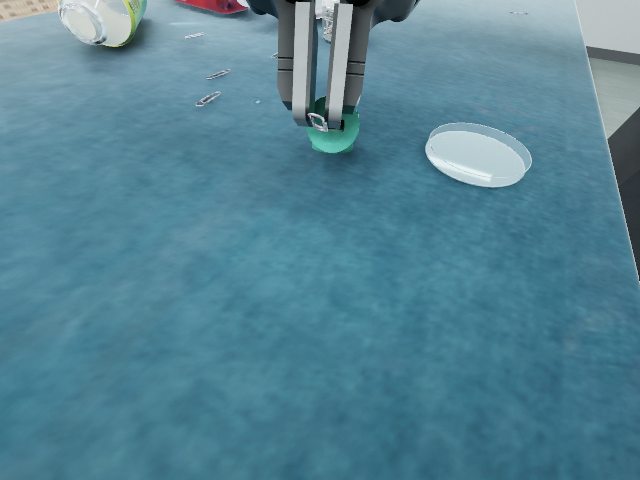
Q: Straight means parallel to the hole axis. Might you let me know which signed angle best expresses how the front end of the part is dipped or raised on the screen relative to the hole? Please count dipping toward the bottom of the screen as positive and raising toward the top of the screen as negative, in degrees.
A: +13°
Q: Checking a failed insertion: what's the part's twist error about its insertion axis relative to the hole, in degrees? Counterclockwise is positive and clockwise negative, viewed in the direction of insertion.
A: -13°
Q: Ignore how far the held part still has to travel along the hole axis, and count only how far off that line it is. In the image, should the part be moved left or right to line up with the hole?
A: Right
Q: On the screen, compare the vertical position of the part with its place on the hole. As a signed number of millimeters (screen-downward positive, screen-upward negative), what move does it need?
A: -1.8 mm
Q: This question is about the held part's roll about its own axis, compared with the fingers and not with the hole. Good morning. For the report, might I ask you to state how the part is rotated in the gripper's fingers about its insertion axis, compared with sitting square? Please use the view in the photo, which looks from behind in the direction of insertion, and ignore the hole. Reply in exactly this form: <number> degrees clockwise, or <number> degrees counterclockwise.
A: 12 degrees clockwise
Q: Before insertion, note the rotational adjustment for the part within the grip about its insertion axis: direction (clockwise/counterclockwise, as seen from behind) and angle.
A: Counterclockwise, 12°
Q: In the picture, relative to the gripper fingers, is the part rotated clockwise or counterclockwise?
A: It's rotated clockwise.
